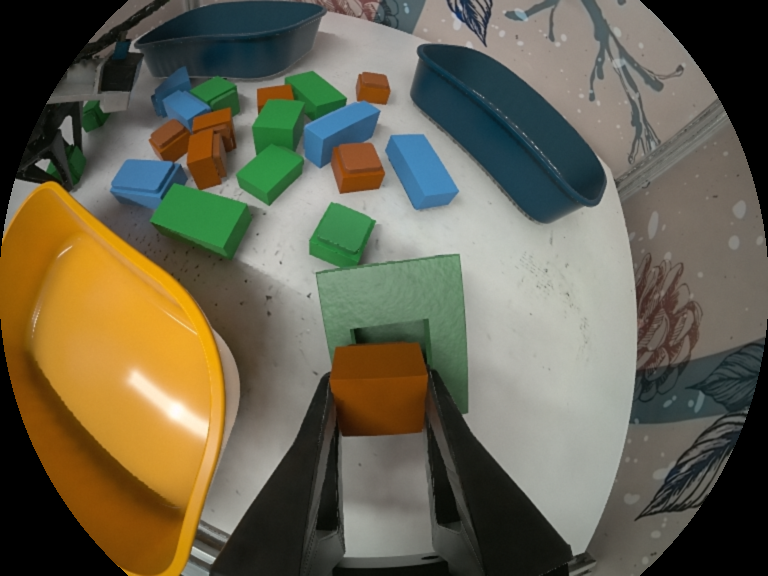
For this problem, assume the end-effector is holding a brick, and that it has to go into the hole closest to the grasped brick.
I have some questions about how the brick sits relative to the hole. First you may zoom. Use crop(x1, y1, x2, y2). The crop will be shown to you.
crop(250, 260, 470, 480)
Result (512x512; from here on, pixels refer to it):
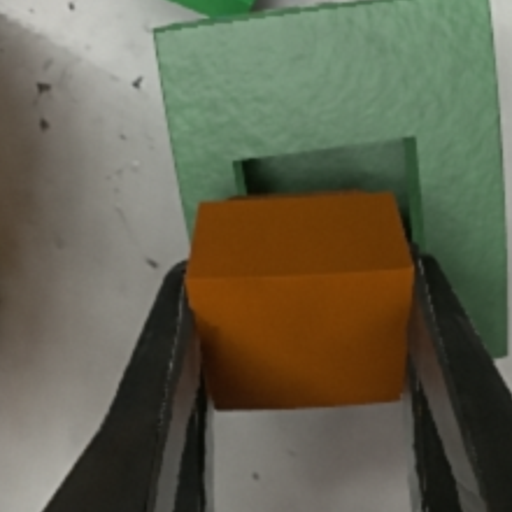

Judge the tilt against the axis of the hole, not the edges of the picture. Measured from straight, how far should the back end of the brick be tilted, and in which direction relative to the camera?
16°, toward the camera

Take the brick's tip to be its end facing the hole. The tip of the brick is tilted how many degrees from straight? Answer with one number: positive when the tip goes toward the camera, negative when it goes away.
+16°

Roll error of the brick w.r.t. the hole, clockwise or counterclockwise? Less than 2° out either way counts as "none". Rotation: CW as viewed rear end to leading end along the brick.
Clockwise

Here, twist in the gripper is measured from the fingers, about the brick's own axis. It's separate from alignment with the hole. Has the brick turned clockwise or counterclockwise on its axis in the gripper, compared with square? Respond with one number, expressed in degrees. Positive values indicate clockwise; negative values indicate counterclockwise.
0

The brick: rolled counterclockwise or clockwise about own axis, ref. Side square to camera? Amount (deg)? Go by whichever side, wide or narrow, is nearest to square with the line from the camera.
Counterclockwise, 1°

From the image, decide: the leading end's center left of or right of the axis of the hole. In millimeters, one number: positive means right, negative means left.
-7.1

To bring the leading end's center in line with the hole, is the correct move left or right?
Right
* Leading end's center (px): (299, 250)
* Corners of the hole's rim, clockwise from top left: (232, 160), (415, 135), (429, 297), (260, 321)
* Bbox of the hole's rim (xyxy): [232, 135, 429, 321]
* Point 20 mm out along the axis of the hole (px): (345, 280)
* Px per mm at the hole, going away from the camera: 4.8
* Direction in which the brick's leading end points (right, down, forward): [-0.05, -0.39, 0.92]
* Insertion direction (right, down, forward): [-0.04, -0.11, 0.99]
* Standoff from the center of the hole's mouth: 4.4 mm
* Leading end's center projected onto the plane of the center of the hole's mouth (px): (298, 241)
